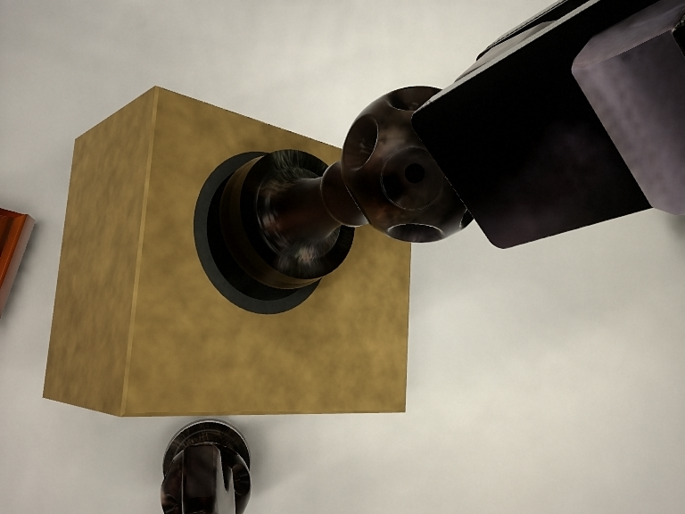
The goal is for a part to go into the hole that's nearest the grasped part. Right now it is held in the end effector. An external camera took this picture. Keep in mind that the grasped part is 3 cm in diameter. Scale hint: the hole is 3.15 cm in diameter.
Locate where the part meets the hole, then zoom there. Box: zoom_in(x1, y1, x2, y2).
zoom_in(150, 0, 560, 410)
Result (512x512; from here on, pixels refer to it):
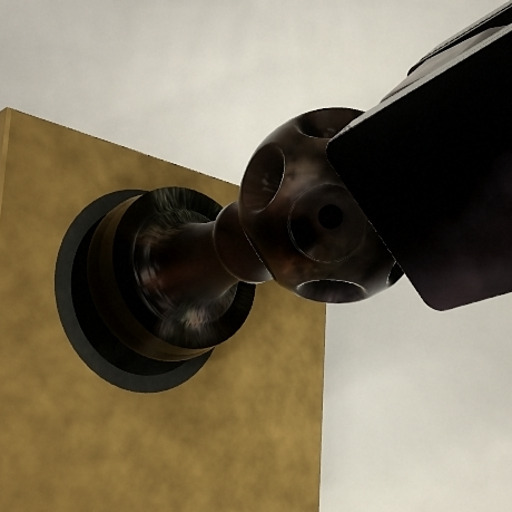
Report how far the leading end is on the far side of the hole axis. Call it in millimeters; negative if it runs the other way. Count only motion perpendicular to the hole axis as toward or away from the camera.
-0.5
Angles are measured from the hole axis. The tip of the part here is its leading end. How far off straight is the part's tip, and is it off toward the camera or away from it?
4°, away from the camera
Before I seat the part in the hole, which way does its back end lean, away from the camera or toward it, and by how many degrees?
Toward the camera, by 4 degrees.
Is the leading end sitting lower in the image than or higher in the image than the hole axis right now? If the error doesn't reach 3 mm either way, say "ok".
ok
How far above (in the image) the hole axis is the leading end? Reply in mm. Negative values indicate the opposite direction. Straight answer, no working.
+1.4
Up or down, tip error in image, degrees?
Down 7°
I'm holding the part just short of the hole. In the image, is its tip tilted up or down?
Down
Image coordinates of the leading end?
[162, 278]
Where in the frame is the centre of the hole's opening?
[146, 290]
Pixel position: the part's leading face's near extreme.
[88, 295]
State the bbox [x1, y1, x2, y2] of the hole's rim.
[70, 206, 213, 375]
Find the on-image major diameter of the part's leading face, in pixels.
169 px
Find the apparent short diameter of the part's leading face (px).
141 px
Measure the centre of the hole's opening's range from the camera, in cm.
14.8 cm
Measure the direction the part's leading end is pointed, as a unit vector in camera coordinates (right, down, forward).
[-0.57, 0.19, 0.80]
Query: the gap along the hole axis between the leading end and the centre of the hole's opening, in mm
6.2 mm
